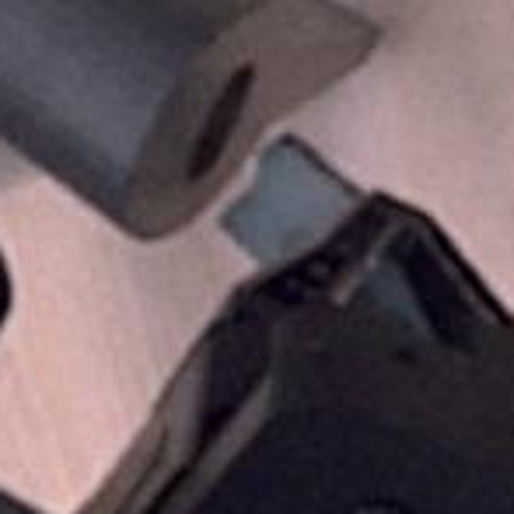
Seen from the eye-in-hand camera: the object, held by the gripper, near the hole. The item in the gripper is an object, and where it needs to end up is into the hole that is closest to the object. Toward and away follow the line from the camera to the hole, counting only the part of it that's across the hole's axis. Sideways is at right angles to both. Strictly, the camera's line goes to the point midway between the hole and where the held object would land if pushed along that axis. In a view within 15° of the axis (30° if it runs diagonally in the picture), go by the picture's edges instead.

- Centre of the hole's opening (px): (221,124)
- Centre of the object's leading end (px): (255,178)
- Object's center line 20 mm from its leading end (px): (331,246)
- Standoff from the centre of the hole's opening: 9.7 mm
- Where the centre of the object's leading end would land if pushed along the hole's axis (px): (215,152)
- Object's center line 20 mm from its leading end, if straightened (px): (342,233)
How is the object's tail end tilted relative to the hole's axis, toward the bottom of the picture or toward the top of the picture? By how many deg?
9.4° down
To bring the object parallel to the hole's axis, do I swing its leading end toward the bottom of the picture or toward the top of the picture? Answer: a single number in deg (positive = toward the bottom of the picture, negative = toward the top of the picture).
9.4
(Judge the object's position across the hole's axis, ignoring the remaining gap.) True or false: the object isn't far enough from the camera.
False
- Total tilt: 9.5°
